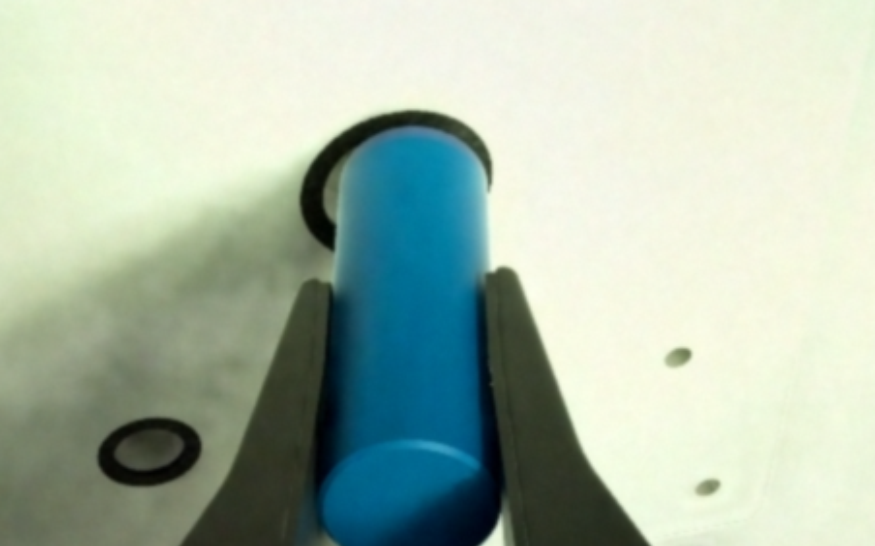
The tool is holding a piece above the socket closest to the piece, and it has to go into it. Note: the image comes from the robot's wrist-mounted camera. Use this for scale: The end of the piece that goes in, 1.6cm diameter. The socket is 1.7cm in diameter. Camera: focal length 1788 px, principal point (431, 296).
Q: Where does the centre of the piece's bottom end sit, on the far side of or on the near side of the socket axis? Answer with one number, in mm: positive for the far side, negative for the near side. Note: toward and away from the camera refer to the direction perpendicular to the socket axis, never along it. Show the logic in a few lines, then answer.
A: Leading end at (413, 185), socket at (397, 189)
Gap along the axis ≈ 6.7 mm
Pushed straight in, it lands at (399, 146)
Its miss has a component of 39.0 px to the near side
Scale that way ≈ 6.61 px/mm
Offset = 39.0 / 6.61 = 5.9 mm
So: -5.9

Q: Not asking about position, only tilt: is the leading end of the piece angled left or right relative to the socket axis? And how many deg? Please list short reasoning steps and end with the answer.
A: Leading end at (413, 185)
30 mm back along its center line: (412, 367)
If it were straight, that would be at (484, 385)
The difference has a component of 61.7 px left
At about 10.42 px/mm, that's 61.7 / 10.42 = 5.9 mm
Its tail end leans asin(5.9 / 30) = 11° that way, so its leading end points right
So: Right, 11 degrees

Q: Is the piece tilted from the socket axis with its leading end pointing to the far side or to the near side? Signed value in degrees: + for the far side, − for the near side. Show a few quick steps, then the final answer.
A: Leading end at (413, 185)
30 mm back along its center line: (412, 367)
If it were straight, that would be at (484, 385)
The difference has a component of 33.0 px to the near side
At about 6.82 px/mm, that's 33.0 / 6.82 = 4.8 mm
Its tail end leans asin(4.8 / 30) = 9° that way, so its leading end points to the far side
So: 9

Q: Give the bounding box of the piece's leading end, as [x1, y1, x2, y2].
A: [340, 123, 487, 244]

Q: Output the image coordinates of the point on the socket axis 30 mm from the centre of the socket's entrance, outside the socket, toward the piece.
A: (463, 379)

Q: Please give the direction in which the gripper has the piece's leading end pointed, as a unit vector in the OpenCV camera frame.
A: [0.00, -0.63, 0.78]

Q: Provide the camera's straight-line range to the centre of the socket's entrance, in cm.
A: 20.3 cm

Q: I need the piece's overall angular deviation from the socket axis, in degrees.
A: 15 degrees
